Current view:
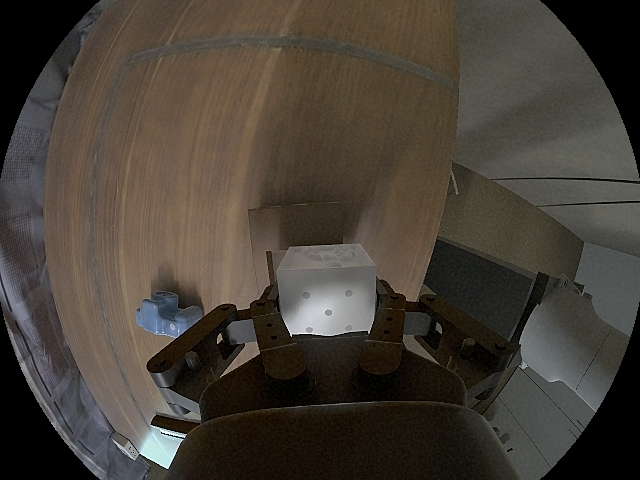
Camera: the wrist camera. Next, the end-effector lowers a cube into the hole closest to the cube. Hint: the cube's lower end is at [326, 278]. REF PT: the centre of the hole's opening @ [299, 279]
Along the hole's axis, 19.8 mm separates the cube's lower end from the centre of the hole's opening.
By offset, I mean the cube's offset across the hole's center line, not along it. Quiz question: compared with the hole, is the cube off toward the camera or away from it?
Toward it
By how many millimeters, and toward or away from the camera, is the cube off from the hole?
10.7 mm toward the camera.
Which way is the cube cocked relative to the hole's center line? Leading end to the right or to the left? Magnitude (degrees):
0 degrees
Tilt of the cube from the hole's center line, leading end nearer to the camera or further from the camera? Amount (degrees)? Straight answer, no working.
1 degree nearer
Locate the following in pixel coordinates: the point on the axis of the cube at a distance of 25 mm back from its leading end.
[327, 292]
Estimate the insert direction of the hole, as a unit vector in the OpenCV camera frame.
[0.00, -0.19, 0.98]
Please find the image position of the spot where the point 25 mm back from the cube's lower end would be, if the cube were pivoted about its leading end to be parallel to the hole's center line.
[327, 291]
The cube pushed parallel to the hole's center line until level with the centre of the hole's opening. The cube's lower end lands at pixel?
[325, 270]
